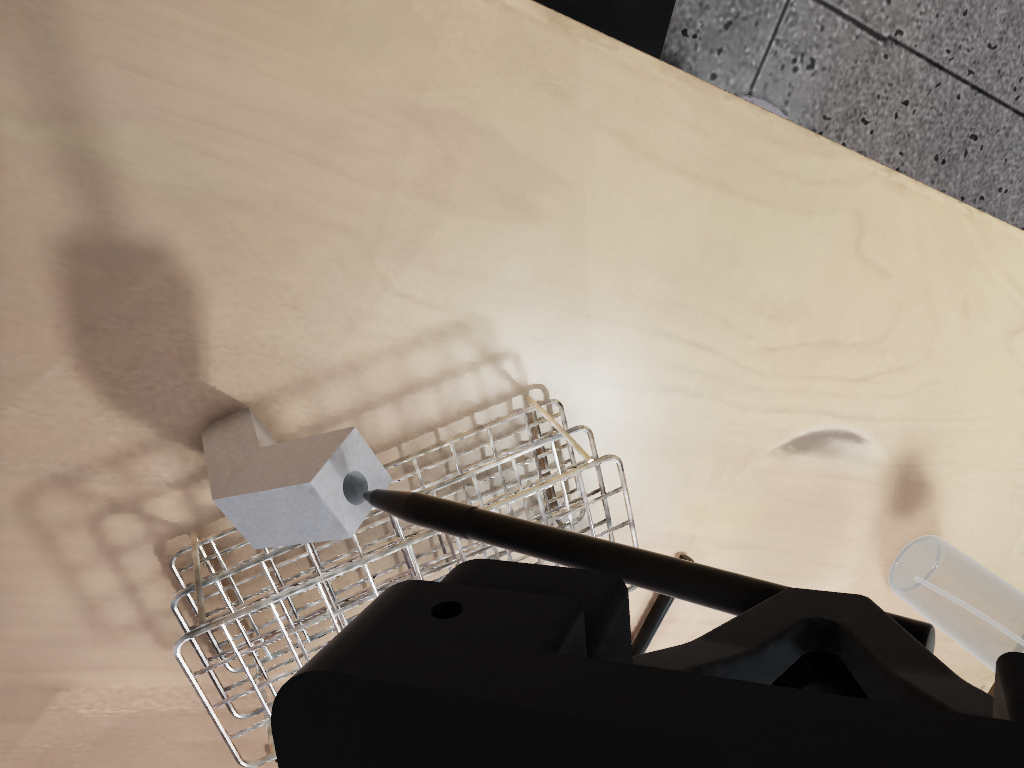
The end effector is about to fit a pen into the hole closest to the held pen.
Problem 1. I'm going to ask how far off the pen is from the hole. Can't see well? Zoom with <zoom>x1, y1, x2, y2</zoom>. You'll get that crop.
<zoom>300, 420, 440, 560</zoom>
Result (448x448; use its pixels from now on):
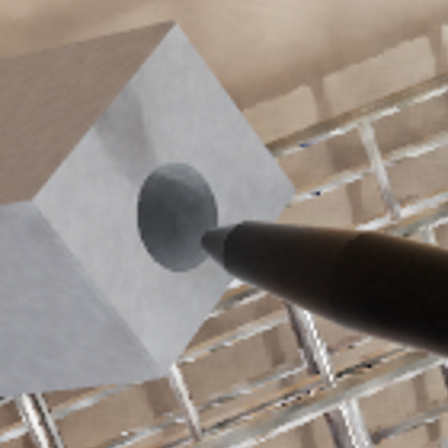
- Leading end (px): (207, 240)
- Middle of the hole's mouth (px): (178, 216)
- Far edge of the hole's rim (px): (218, 210)
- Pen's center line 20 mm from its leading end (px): (367, 283)
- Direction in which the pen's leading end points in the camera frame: [-0.76, -0.09, 0.64]
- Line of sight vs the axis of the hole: 43°
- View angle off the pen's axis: 42°
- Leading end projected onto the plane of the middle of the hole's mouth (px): (174, 245)
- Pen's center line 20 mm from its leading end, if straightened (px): (378, 213)
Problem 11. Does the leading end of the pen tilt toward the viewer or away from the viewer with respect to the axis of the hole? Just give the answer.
Away
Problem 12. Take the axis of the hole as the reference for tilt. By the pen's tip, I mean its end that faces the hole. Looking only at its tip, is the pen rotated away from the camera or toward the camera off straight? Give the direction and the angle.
Away from the camera, 5°
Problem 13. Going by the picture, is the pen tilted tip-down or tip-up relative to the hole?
tip-up
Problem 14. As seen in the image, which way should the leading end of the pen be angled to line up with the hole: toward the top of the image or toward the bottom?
bottom
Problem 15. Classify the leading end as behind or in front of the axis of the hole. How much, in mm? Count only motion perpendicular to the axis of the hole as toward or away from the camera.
In front, 1 mm
